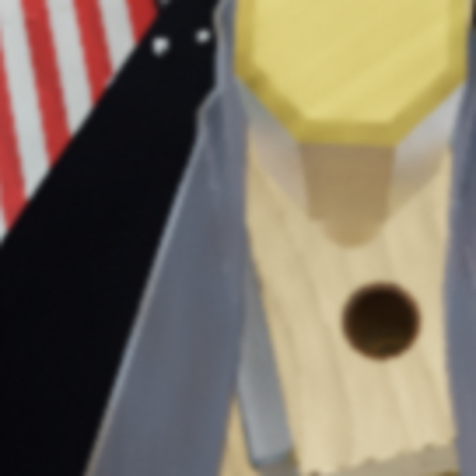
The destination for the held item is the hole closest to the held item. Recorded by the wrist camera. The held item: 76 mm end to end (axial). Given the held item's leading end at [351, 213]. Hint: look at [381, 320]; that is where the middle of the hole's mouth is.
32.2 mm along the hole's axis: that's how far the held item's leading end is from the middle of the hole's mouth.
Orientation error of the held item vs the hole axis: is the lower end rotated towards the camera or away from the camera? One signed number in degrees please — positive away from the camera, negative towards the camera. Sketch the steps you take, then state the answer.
If it were straight, the held item would be seen about 20° from end-on
It's seen about 7° from end-on
Its tail end leans 20 - 7 = 13° towards the camera, so its lower end points away from the camera
Final answer: 13

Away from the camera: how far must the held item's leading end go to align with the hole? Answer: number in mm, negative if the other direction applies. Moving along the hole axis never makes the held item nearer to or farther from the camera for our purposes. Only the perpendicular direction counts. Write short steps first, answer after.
Lower end at [351, 213], hole at [381, 320]
Gap along the axis ≈ 32.2 mm
Pushed straight in, it lands at [381, 323]
Its miss has a component of 3.2 px towards the camera
Scale that way ≈ 10.06 px/mm
Offset = 3.2 / 10.06 = 0.3 mm
Final answer: 0.3

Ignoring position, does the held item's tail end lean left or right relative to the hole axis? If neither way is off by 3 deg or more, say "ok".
ok
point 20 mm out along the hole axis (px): [363, 255]
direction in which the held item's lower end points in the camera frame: [0.02, 0.28, 0.96]
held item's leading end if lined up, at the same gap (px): [350, 209]
